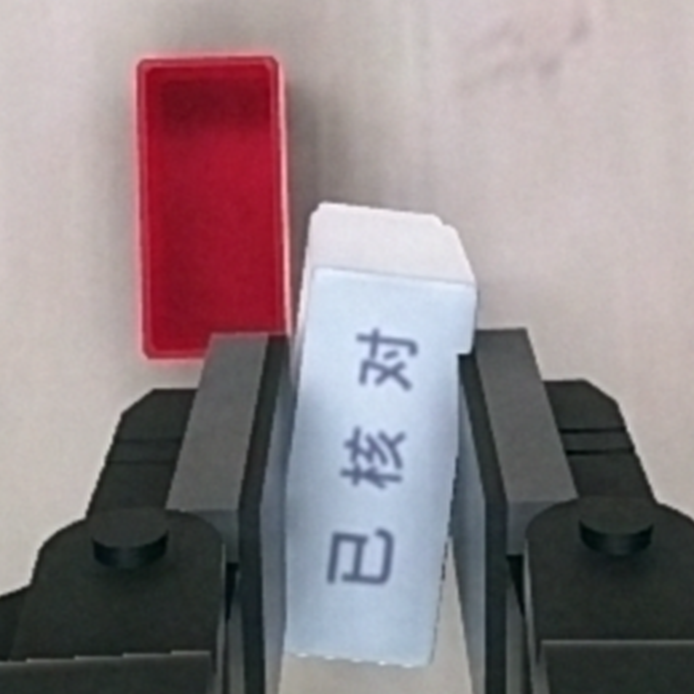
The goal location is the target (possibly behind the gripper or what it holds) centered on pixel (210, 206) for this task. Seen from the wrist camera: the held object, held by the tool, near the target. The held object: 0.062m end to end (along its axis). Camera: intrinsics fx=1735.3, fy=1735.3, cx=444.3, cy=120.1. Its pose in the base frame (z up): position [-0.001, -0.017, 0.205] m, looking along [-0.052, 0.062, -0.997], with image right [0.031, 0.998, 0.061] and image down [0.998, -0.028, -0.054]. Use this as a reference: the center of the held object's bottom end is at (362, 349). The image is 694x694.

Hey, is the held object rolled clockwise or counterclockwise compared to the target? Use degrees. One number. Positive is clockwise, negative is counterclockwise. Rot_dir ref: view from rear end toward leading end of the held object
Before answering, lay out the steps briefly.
Across its leading end, its midline runs from (300, 342) to (423, 356)
Matched to the target, that would run from (300, 352) to (424, 347)
So it's rolled about 9° clockwise
So: 9
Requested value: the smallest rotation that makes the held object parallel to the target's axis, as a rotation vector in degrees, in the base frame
[0, -5, 0]
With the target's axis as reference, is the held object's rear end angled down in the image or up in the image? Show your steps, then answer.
Leading end at (362, 349)
50 mm back along its center line: (369, 439)
If it were straight, that would be at (369, 391)
The difference has a component of 47.7 px down in the image
At about 10.91 px/mm, that's 47.7 / 10.91 = 4.4 mm
Its rear end leans asin(4.4 / 50) = 5° that way, so its leading end points up in the image
So: down
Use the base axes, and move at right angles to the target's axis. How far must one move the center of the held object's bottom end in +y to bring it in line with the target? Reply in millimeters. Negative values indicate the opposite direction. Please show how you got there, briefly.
Move right ≈ -18.6 mm, along [0.03, 1.00, 0.00]
Move down in the image ≈ -17.3 mm, along [1.00, -0.03, 0.00]
y: -18.6 × 1.0 + -17.3 × -0.03 = -18.1 mm
So: -18.1
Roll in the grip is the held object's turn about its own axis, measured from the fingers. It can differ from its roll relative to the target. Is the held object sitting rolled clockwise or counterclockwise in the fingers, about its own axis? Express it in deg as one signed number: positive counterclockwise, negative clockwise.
-8
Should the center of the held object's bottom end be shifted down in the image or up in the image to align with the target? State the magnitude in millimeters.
up, 17.3 mm
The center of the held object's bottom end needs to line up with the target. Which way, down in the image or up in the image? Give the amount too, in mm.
up, 17.3 mm
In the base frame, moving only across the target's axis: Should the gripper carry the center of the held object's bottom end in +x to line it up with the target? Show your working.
Move right ≈ -18.6 mm, along [0.03, 1.00, 0.00]
Move down in the image ≈ -17.3 mm, along [1.00, -0.03, 0.00]
x: -18.6 × 0.03 + -17.3 × 1.0 = -17.9 mm
So: no
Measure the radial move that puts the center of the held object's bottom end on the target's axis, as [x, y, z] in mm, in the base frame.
[-17.9, -18.1, 0.0]
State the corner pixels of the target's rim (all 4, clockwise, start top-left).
(143, 66), (270, 62), (278, 347), (150, 352)
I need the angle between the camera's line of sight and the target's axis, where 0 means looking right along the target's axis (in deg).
4°
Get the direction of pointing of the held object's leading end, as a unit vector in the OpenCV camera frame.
[-0.06, -0.03, 1.00]
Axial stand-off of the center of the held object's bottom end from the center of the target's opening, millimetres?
Can't tell exactly when looking along the axis: probably 0 to 13 mm. A side view would help.
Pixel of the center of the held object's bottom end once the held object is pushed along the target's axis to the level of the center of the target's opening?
(361, 347)
